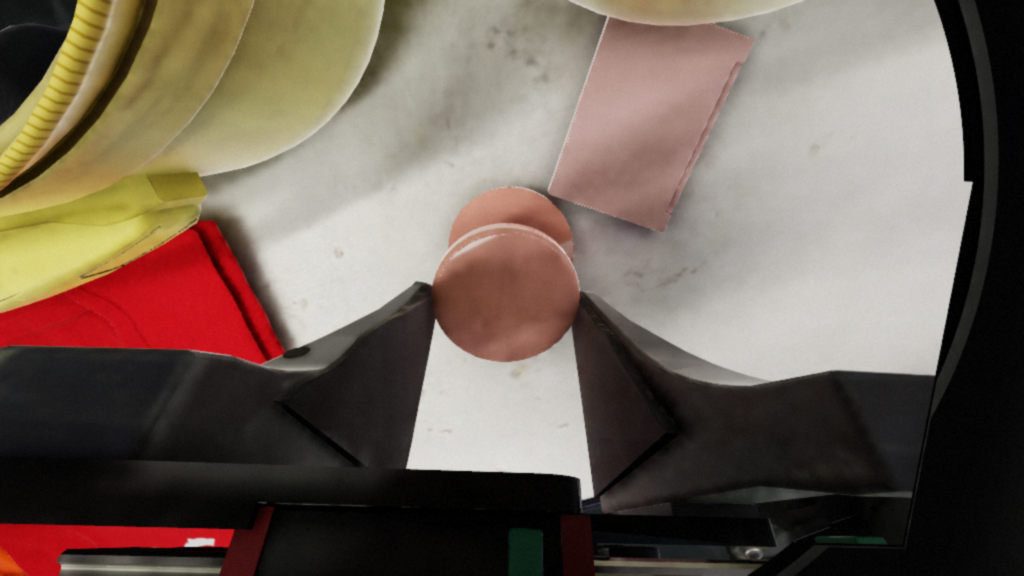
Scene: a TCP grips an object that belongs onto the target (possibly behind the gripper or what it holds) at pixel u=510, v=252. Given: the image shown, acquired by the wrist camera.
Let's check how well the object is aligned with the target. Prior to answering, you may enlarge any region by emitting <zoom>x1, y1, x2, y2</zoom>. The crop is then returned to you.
<zoom>400, 170, 650, 420</zoom>
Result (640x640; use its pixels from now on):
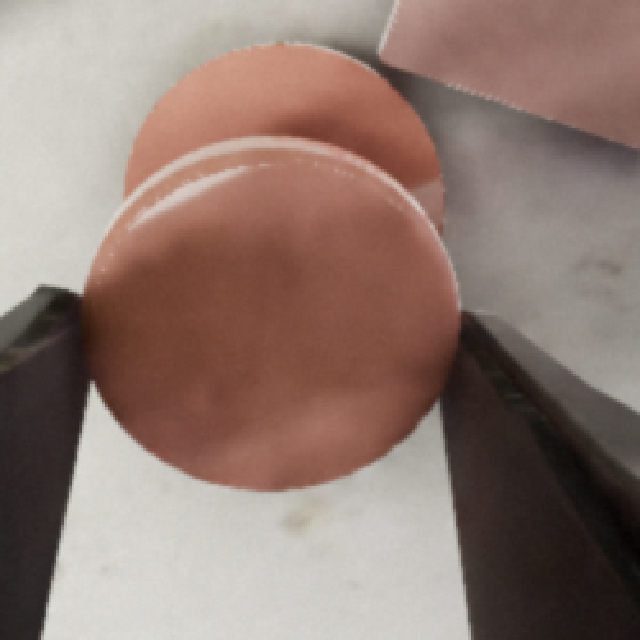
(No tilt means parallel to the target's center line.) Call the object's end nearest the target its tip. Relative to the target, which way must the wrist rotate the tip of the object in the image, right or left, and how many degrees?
Right, 7 degrees
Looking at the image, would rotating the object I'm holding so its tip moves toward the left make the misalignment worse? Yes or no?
Yes
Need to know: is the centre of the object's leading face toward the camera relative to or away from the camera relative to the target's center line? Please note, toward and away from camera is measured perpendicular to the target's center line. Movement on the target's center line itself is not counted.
away
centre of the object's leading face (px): (270, 314)
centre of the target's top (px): (282, 210)
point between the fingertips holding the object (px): (272, 290)
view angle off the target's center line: 16°
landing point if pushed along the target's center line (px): (282, 264)
